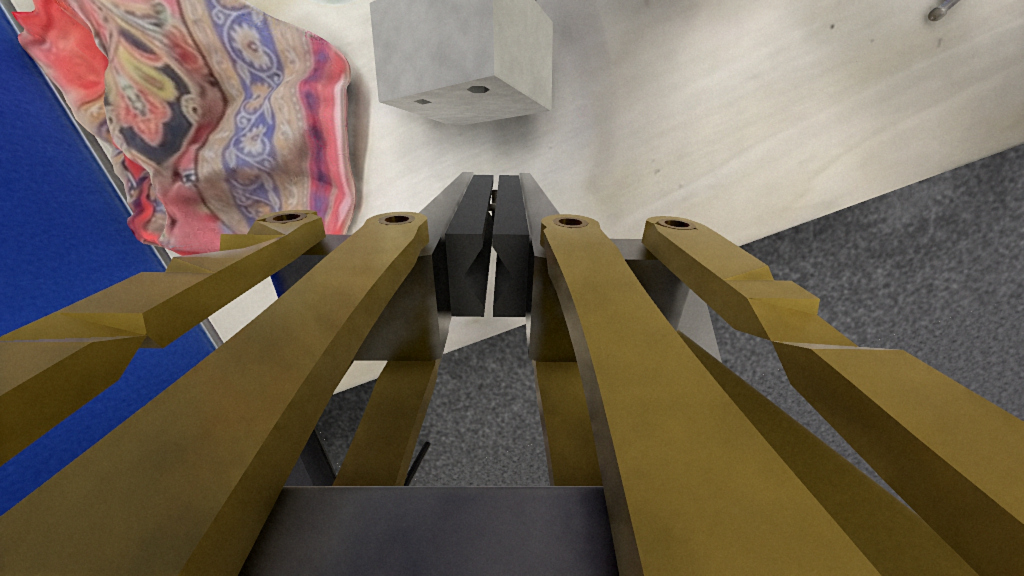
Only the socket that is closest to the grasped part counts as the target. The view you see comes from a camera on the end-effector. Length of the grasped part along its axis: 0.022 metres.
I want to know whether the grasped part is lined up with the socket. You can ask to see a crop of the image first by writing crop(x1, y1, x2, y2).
crop(420, 40, 620, 240)
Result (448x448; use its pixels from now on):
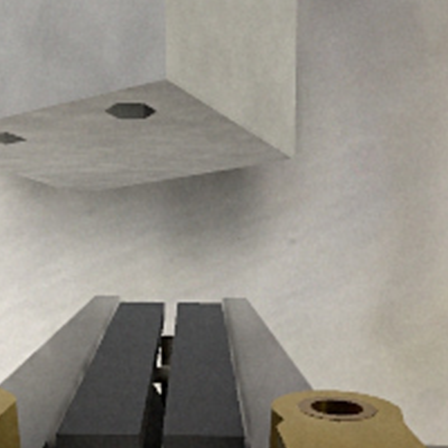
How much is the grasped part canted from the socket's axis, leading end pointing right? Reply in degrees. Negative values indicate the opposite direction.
+0.6
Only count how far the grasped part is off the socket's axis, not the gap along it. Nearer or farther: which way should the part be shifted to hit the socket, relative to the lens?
Nearer
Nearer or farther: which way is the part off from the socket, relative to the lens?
Farther
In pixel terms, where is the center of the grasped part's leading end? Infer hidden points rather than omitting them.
(169, 335)
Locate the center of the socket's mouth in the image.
(130, 111)
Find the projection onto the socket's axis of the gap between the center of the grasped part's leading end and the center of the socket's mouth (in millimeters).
35 mm
